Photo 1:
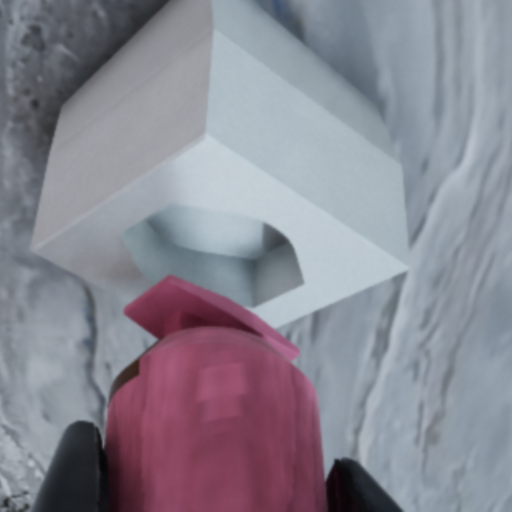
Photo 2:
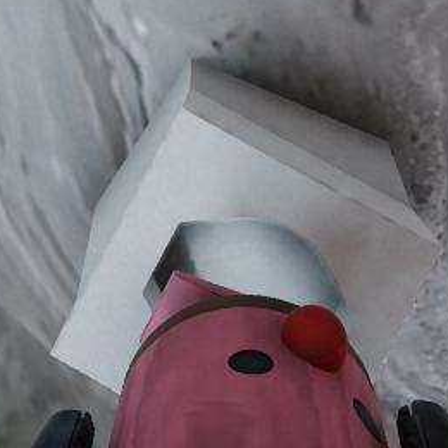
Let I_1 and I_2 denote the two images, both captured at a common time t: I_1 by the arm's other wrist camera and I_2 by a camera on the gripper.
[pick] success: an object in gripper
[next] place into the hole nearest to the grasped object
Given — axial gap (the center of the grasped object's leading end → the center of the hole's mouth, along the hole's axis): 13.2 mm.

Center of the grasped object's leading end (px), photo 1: (213, 323)
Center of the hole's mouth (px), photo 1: (214, 259)
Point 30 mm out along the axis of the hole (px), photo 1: (204, 415)
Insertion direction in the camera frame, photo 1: [0.11, -0.79, 0.61]
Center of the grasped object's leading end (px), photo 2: (246, 343)
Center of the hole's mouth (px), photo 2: (247, 306)
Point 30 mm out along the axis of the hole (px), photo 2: (252, 400)
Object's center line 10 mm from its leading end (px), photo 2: (247, 386)
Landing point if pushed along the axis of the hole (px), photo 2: (245, 308)
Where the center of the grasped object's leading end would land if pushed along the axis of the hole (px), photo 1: (217, 258)

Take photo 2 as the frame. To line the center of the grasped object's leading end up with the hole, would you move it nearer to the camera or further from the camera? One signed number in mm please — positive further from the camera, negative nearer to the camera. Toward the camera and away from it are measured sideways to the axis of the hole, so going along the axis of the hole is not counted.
-0.3

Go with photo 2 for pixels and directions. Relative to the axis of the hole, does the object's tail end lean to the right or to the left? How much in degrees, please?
1.2° left

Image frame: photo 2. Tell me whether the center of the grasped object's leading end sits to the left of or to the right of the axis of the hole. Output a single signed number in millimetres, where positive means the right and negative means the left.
-0.5

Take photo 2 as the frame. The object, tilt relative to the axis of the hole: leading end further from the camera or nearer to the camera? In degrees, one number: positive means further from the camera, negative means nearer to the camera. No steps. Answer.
-7.8

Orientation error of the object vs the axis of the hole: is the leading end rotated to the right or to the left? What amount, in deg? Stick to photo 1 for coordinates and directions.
2.6° left
